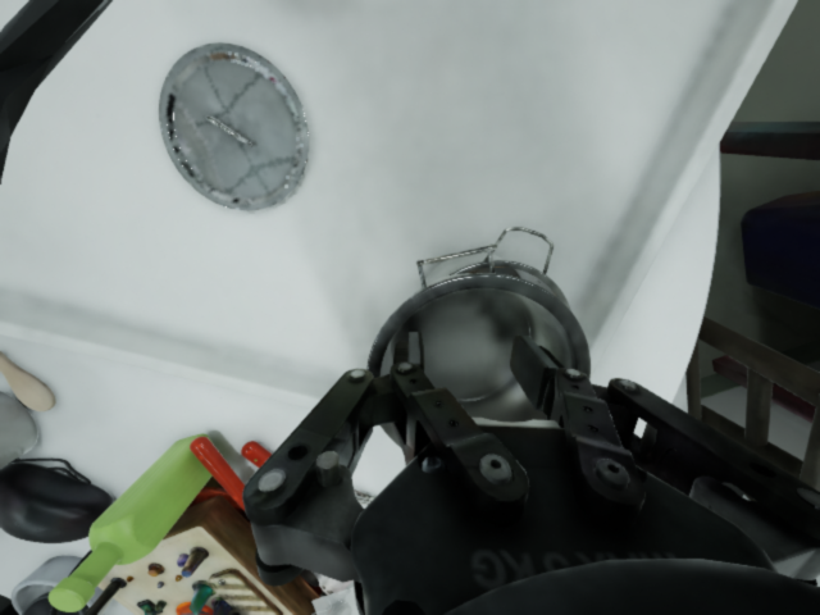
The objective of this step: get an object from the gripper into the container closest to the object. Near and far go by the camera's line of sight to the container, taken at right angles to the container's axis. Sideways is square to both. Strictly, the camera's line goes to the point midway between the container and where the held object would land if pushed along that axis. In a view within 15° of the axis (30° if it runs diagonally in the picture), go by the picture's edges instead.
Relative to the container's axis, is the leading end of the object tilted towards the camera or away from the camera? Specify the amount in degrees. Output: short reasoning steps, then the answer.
If it were straight, the object would be seen about 26° from end-on
It's seen about 26° from end-on
Its rear end leans 26 - 26 = 0°
Answer: 0°
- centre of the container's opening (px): (492, 340)
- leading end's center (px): (461, 342)
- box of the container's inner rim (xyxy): [418, 267, 567, 403]
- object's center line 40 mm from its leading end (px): (475, 378)
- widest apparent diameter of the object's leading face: 140 px
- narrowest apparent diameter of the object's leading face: 126 px
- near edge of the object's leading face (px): (431, 282)
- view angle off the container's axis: 28°
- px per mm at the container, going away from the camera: 1.5
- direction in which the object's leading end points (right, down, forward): [0.01, -0.30, 0.95]
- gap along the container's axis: 1.6 mm
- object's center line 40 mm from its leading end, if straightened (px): (475, 378)
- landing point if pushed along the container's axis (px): (461, 341)
